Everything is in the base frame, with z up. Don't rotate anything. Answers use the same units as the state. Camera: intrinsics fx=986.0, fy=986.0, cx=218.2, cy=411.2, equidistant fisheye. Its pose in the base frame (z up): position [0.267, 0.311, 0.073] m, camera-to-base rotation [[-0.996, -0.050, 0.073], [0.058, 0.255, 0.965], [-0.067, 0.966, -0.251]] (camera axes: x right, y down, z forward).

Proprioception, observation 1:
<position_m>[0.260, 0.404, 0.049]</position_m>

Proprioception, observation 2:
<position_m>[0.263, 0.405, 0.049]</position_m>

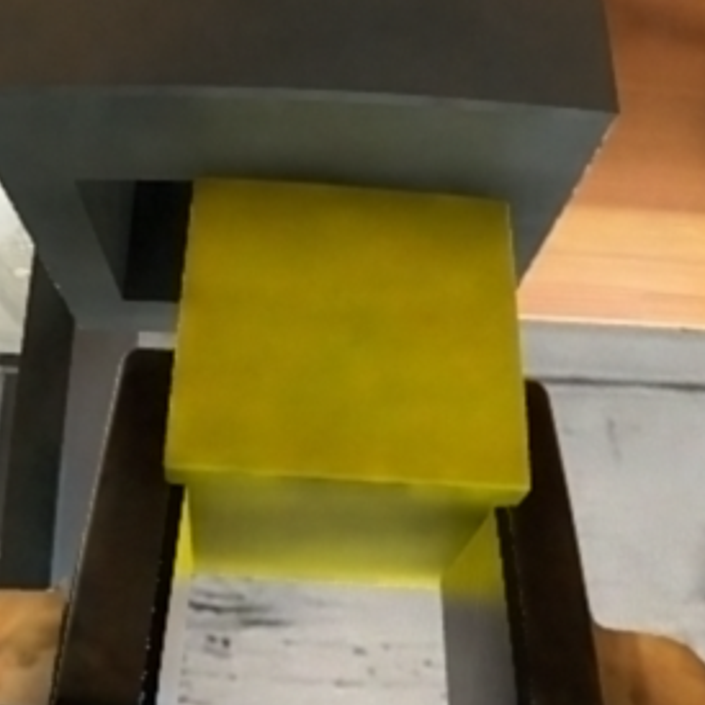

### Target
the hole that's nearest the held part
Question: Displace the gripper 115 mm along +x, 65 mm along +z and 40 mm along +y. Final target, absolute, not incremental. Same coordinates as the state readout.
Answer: [0.378, 0.445, 0.114]
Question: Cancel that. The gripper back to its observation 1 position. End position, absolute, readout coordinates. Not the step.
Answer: [0.260, 0.404, 0.049]
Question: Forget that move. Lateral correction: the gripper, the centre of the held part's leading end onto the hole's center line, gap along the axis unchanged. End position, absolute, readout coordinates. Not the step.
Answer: [0.273, 0.408, 0.049]
